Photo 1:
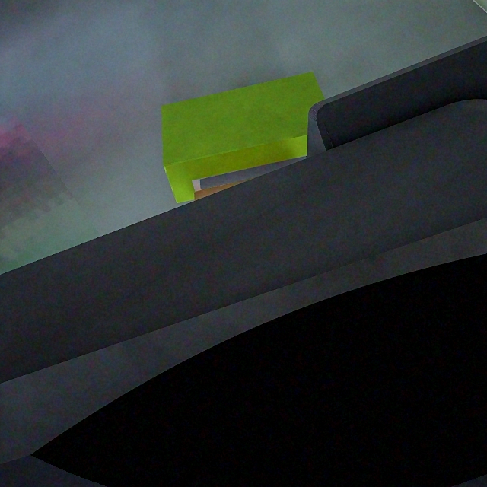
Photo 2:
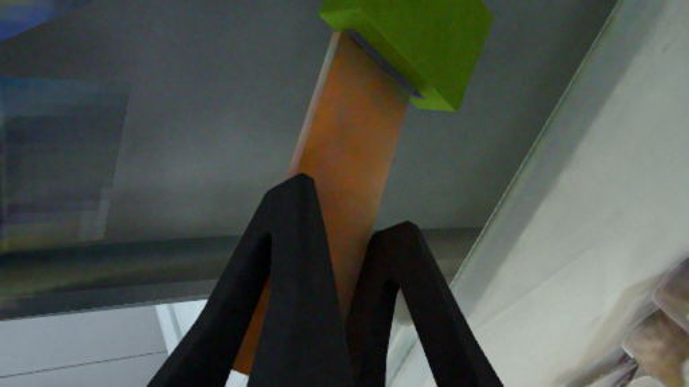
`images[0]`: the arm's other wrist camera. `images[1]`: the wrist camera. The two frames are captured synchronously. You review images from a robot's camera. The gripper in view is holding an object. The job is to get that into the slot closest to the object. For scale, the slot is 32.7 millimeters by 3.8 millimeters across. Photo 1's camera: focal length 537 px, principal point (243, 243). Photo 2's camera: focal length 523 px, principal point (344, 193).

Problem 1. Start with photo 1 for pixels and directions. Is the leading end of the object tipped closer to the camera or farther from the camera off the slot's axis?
Farther

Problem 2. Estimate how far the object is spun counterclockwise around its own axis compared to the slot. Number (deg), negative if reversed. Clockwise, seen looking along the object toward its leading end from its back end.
3

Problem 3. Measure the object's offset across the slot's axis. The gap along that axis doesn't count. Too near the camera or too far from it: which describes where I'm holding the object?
Too far from it.

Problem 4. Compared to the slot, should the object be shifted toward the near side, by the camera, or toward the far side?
Toward the near side, 2.6 mm.

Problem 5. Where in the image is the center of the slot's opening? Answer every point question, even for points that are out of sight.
(253, 172)

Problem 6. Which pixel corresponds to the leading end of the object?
(247, 182)

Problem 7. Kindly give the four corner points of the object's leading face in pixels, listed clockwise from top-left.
(194, 192), (299, 164), (301, 173), (196, 200)

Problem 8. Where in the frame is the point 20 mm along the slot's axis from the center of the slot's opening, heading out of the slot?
(263, 218)

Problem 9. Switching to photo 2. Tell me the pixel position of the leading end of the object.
(374, 64)

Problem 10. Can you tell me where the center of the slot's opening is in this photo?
(387, 67)

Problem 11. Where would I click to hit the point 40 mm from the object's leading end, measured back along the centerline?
(333, 199)

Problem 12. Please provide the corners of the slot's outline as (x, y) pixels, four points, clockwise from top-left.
(347, 33), (357, 32), (422, 96), (412, 95)

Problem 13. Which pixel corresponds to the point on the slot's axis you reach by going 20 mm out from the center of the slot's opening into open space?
(360, 131)

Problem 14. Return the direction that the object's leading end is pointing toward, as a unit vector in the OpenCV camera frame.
[0.28, -0.93, 0.24]

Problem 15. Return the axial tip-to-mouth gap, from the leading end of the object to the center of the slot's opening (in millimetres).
0.8 mm

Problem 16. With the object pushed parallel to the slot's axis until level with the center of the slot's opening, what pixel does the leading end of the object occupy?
(375, 62)

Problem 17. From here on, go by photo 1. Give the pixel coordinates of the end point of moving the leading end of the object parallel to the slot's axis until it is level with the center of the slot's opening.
(247, 181)

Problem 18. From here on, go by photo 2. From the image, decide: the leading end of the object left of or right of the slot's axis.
Left
